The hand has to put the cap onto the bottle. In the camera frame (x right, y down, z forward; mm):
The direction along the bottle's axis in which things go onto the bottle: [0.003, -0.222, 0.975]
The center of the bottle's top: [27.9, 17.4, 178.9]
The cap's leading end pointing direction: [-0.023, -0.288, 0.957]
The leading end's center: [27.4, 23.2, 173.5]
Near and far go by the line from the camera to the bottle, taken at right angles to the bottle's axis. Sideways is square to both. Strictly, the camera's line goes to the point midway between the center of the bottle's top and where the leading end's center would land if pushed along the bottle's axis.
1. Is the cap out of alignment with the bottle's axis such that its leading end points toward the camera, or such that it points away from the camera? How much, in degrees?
toward, 4.1 deg
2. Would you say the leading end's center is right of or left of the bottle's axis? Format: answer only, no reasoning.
left
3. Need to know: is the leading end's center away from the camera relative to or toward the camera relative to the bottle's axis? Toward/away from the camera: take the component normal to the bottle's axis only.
away
